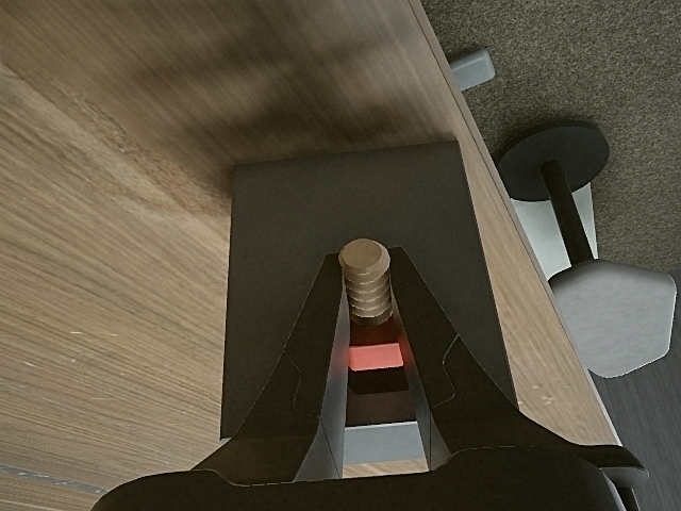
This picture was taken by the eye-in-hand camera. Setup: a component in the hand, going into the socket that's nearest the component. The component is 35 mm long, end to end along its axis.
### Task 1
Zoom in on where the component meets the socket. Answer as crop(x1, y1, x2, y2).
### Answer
crop(260, 220, 470, 430)
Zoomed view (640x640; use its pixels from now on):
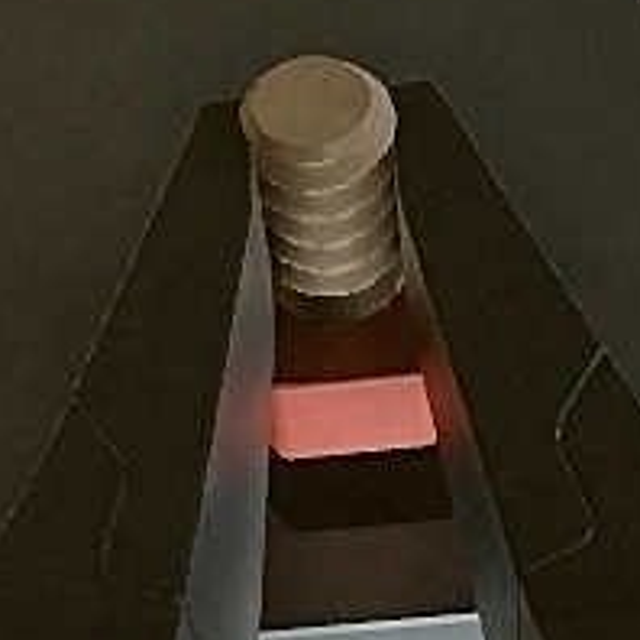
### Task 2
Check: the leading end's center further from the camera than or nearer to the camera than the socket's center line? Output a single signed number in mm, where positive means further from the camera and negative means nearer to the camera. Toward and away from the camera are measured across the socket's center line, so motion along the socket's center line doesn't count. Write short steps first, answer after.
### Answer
Leading end at (348, 343), socket at (360, 387)
Gap along the axis ≈ 4.5 mm
Pushed straight in, it lands at (350, 364)
Its miss has a component of 24.1 px further from the camera
Scale that way ≈ 9.62 px/mm
Offset = 24.1 / 9.62 = 2.5 mm
So: 2.5
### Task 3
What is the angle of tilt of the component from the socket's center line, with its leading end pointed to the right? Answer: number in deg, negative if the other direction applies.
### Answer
1
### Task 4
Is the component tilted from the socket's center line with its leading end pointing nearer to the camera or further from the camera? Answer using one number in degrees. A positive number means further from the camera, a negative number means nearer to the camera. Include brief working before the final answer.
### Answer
If it were straight, the component would be seen about 26° from end-on
It's seen about 34° from end-on
Its rear end leans 34 - 26 = 8° further from the camera, so its leading end points nearer to the camera
So: -8
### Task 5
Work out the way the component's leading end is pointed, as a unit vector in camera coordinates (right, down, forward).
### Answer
[0.12, 0.65, 0.75]
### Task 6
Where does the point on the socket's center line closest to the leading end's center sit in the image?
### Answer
(358, 367)
